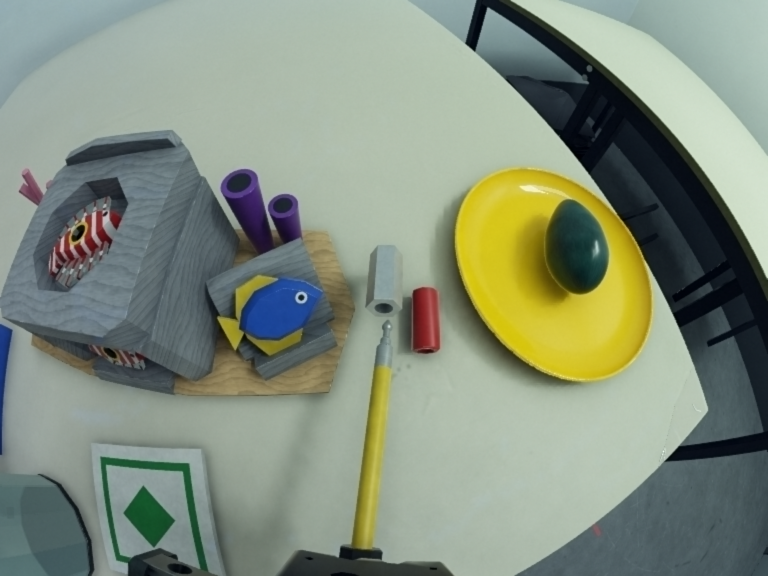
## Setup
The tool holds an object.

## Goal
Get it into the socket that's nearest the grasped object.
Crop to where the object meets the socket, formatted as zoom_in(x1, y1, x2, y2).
zoom_in(330, 290, 430, 390)
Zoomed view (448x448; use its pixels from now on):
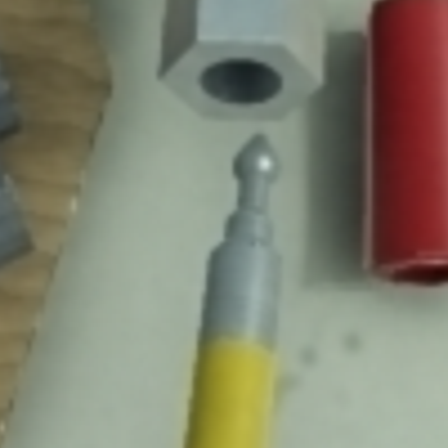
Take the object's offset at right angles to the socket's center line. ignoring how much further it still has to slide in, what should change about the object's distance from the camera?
make it closer
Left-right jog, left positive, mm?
3 mm
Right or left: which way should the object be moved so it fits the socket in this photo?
left
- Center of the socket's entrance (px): [240, 82]
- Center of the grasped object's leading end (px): [260, 136]
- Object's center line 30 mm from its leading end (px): [235, 355]
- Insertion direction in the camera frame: [0.04, -0.80, 0.60]
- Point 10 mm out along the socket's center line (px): [237, 150]
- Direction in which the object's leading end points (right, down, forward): [0.10, -0.78, 0.61]
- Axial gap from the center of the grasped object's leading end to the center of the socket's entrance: 6 mm
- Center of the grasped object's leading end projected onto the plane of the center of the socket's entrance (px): [261, 94]
